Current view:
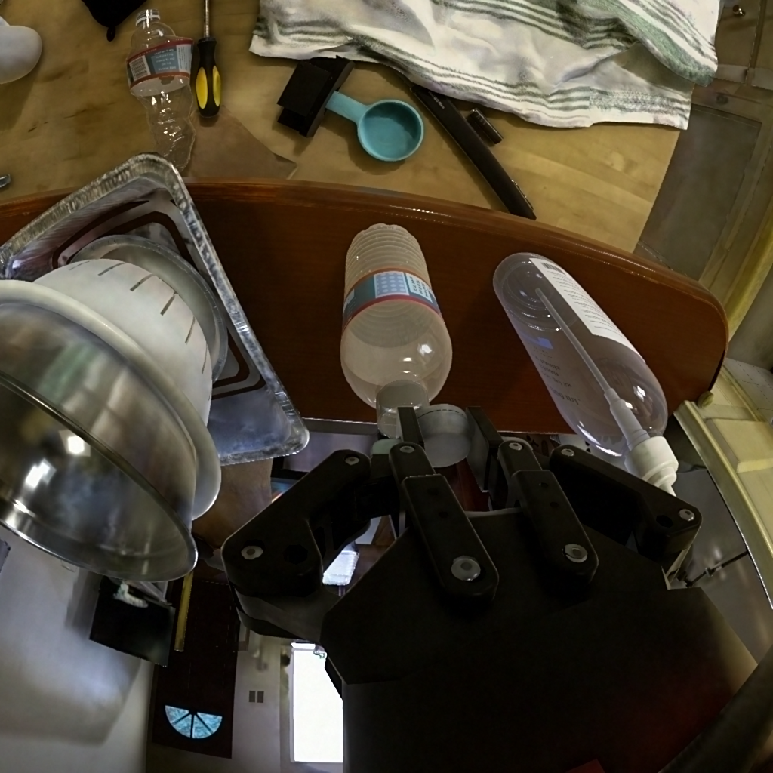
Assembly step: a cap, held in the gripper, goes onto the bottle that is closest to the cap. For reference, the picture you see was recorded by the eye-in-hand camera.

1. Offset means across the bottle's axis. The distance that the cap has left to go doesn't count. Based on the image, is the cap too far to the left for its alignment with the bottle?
No

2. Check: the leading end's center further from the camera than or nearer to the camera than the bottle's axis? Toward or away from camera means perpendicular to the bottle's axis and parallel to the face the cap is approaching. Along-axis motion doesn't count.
Nearer

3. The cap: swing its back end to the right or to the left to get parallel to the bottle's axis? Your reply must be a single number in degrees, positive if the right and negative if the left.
0

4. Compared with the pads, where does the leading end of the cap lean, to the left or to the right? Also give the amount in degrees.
1 deg left
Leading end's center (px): [437, 423]
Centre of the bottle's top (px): [404, 422]
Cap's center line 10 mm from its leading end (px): [441, 441]
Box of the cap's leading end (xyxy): [408, 403, 466, 442]
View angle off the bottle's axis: 48 deg
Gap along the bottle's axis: 8.5 mm
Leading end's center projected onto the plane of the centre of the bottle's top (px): [435, 410]
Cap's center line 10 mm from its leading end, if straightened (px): [441, 441]
